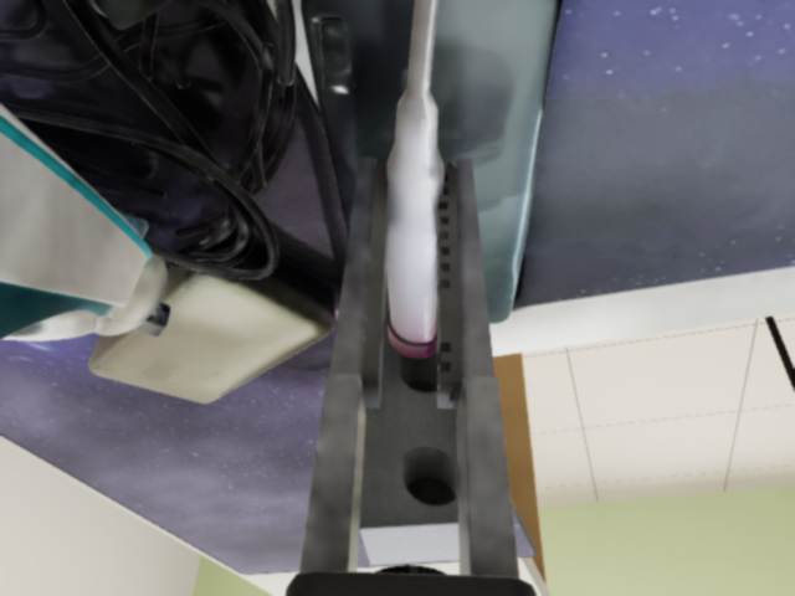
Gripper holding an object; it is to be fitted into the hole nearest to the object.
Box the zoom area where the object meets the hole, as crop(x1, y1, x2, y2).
crop(300, 210, 530, 440)
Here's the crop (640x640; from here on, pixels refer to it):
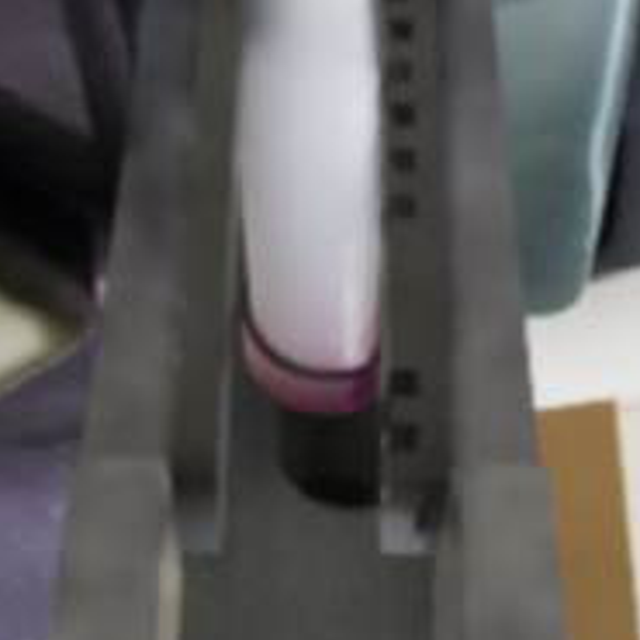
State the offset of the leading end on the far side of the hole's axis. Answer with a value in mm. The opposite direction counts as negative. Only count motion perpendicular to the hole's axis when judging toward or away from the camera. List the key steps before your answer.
Leading end at [313, 356], hole at [340, 441]
Gap along the axis ≈ 14.2 mm
Pushed straight in, it lands at [319, 429]
Its miss has a component of 13.6 px to the far side
Scale that way ≈ 7.69 px/mm
Offset = 13.6 / 7.69 = 1.8 mm
Answer: 1.8
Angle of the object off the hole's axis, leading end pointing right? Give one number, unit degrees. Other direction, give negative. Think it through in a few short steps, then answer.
Leading end at [313, 356]
30 mm back along its center line: [320, 164]
If it were straight, that would be at [300, 169]
The difference has a component of 20.9 px right
At about 10.92 px/mm, that's 20.9 / 10.92 = 1.9 mm
Its rear end leans asin(1.9 / 30) = 4° that way, so its leading end points left
Answer: -4
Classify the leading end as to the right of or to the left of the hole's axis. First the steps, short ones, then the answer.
Leading end at [313, 356], hole at [340, 441]
Gap along the axis ≈ 14.2 mm
Pushed straight in, it lands at [319, 429]
Its miss has a component of 20.2 px left
Scale that way ≈ 9.05 px/mm
Offset = 20.2 / 9.05 = 2.2 mm
Answer: left
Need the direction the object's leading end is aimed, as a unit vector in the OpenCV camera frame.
[0.00, 0.63, 0.77]
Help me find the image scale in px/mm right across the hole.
9.1
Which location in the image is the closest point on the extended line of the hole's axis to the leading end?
[336, 368]
